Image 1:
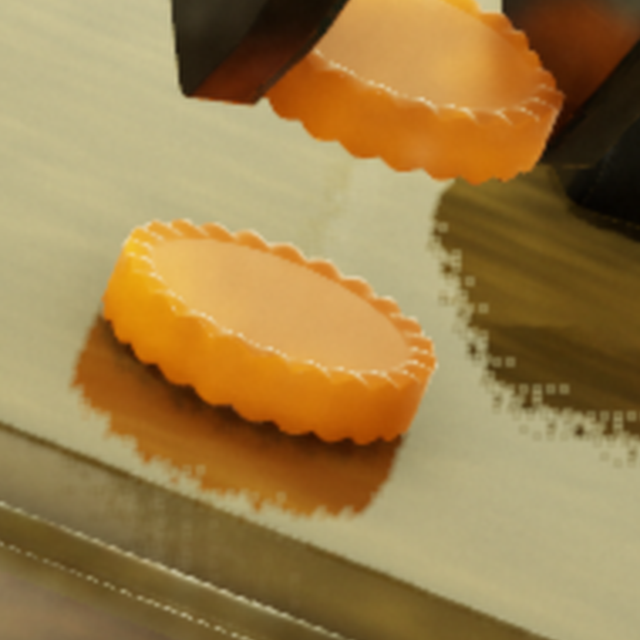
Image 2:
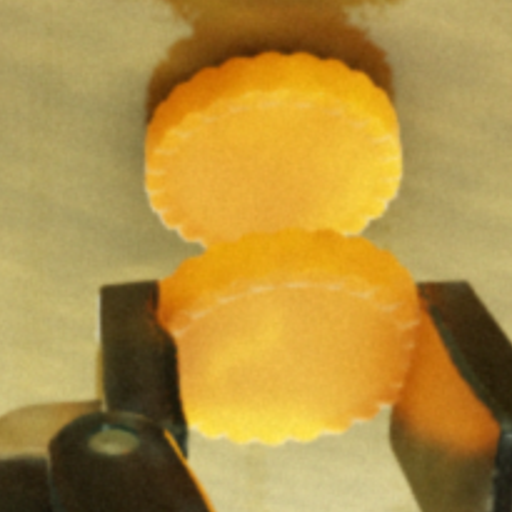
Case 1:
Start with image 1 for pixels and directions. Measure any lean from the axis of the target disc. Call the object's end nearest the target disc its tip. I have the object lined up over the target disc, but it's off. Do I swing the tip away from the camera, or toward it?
Toward the camera.
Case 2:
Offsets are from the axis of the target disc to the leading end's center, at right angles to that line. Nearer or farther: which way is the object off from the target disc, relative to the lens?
Nearer
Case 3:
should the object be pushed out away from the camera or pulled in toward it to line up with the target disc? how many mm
pushed out away from the camera, 1.4 mm
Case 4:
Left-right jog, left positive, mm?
1.1 mm
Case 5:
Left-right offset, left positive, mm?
-1.1 mm
